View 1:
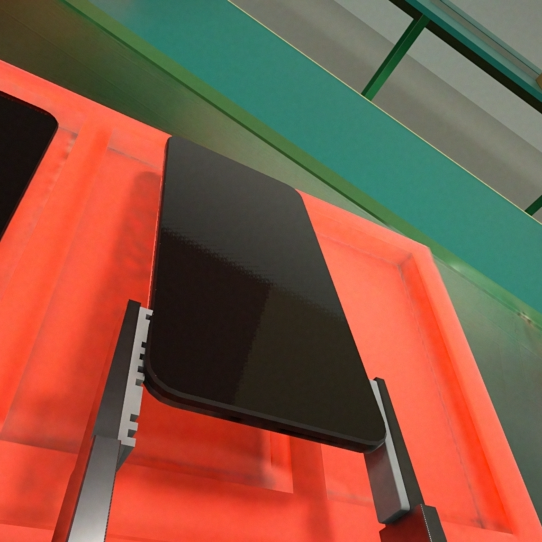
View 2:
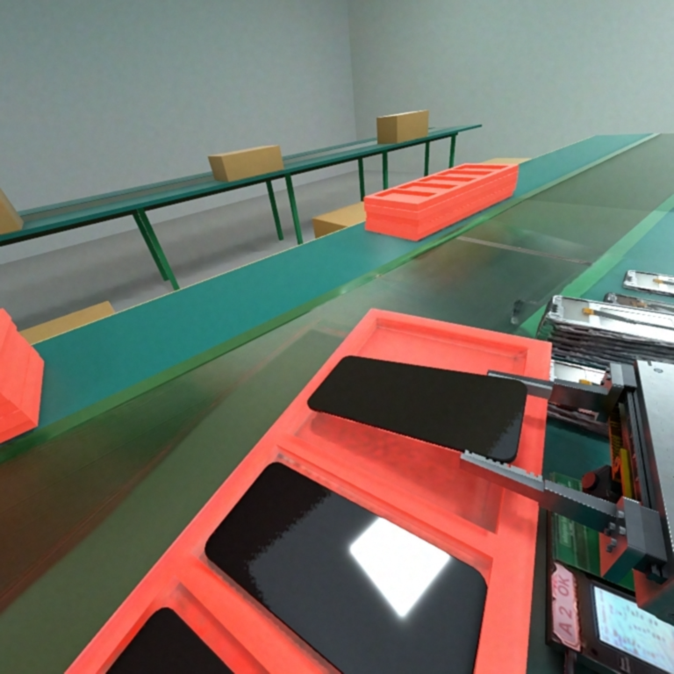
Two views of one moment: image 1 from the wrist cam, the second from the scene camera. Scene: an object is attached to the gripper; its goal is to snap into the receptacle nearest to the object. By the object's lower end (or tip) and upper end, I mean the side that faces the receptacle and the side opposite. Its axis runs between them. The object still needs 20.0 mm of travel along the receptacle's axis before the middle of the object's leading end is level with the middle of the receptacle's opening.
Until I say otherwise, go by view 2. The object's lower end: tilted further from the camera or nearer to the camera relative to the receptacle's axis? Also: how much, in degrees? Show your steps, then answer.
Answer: If it were straight, the object would be seen about 43° from end-on
It's seen about 46° from end-on
Its upper end leans 46 - 43 = 3° further from the camera, so its lower end points nearer to the camera
Answer: Nearer, 3°

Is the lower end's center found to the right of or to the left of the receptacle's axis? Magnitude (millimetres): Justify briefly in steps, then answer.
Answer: Lower end at [407, 399], receptacle at [395, 429]
Gap along the axis ≈ 20.0 mm
Pushed straight in, it lands at [406, 415]
Its miss has a component of 11.7 px to the right
Scale that way ≈ 1.19 px/mm
Offset = 11.7 / 1.19 = 9.8 mm
Answer: Right, 9.8 mm

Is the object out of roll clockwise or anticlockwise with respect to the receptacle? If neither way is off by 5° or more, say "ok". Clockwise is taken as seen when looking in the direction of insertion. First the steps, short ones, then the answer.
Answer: Across its lower end, its midline runs from [327, 382] to [522, 424]
Matched to the receptacle, that would run from [327, 381] to [522, 424]
So it's rolled about 0°
Answer: ok

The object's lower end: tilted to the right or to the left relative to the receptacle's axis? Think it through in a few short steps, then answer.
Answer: Lower end at [407, 399]
10 mm back along its center line: [405, 390]
If it were straight, that would be at [407, 390]
The difference has a component of 1.9 px to the left
At about 1.25 px/mm, that's 1.9 / 1.25 = 1.5 mm
Its upper end leans asin(1.5 / 10) = 9° that way, so its lower end points to the right
Answer: Right

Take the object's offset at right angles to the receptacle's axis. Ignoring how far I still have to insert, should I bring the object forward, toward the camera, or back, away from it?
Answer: I should bring it forward.

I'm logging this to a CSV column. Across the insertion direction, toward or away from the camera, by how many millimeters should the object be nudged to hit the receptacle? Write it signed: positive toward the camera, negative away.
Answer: 15.6
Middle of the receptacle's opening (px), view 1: [183, 272]
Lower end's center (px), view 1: [245, 261]
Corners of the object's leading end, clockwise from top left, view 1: [164, 142], [294, 199], [382, 462], [135, 402]
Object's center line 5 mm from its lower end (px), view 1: [251, 251]
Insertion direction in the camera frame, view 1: [-0.50, 0.64, 0.58]
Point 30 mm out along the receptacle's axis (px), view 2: [394, 405]
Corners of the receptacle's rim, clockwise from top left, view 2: [337, 368], [517, 426], [496, 535], [283, 431]
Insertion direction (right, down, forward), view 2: [0.12, 0.81, 0.58]
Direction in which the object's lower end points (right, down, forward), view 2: [0.25, 0.83, 0.50]
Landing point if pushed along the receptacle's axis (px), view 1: [223, 292]

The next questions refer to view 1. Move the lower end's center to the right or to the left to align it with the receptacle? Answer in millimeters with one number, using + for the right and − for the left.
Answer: -18.2
